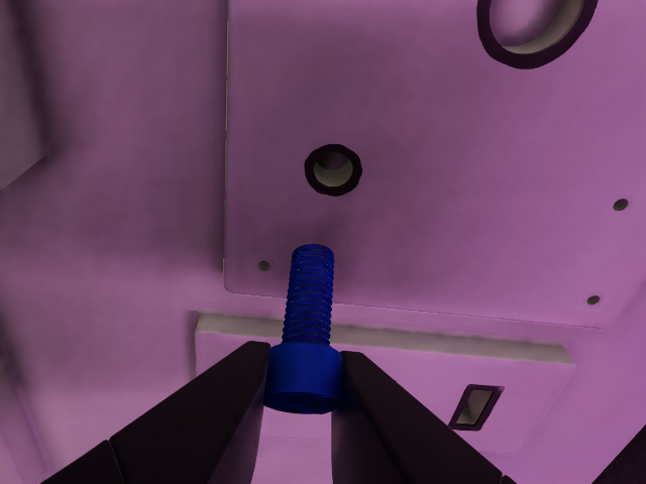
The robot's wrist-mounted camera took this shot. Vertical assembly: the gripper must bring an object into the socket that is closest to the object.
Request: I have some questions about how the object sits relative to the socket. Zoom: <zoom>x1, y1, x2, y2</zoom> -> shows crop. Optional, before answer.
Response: <zoom>100, 60, 460, 420</zoom>
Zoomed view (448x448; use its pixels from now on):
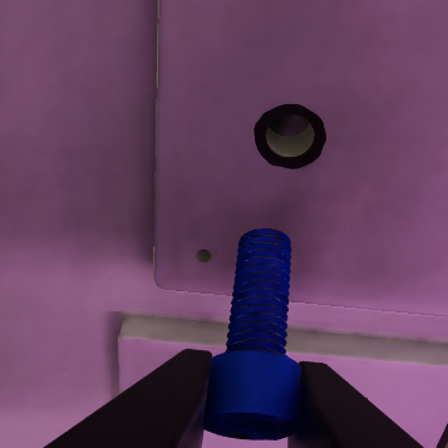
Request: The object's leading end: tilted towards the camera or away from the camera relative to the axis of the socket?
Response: towards
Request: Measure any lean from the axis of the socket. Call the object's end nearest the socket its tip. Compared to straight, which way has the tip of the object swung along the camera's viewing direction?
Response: Toward the camera
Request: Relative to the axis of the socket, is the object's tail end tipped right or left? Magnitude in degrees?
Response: left, 3 deg
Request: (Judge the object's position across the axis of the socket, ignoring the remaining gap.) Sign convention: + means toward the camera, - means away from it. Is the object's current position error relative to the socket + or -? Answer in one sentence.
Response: The error is -.
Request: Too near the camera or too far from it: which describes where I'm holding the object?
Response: Too far from it.
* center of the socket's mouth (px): (290, 137)
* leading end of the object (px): (265, 243)
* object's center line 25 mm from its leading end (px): (255, 403)
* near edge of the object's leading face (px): (263, 227)
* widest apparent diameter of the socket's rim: 49 px
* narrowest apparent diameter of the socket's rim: 45 px
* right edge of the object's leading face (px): (292, 243)
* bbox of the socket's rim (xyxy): [265, 114, 314, 159]
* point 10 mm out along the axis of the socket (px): (292, 163)
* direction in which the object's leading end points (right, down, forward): [0.04, -0.82, 0.57]
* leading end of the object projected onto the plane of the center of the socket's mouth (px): (265, 177)
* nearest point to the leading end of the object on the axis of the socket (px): (294, 198)
